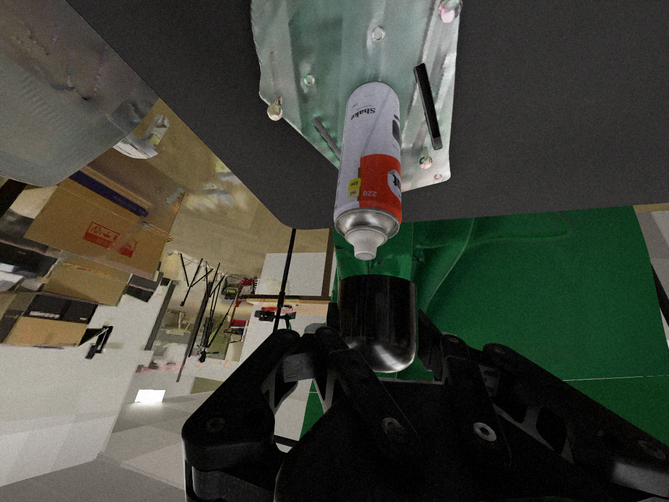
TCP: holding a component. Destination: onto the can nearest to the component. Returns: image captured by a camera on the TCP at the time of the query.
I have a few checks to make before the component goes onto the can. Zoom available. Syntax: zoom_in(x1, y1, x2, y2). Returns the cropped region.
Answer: zoom_in(300, 200, 480, 380)
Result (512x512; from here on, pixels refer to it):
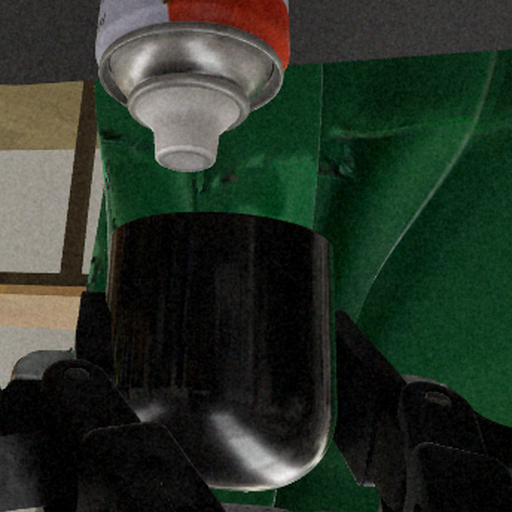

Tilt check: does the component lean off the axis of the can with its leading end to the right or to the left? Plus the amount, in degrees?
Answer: 0°

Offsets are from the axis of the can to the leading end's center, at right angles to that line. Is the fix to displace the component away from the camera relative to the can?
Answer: No

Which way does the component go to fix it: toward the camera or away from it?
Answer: Toward the camera, 2.4 mm.

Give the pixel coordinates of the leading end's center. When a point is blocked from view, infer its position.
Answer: x=218, y=246

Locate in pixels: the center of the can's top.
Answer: x=185, y=161

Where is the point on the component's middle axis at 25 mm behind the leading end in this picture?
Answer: x=215, y=351

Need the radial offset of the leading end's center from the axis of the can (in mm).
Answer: 9.4
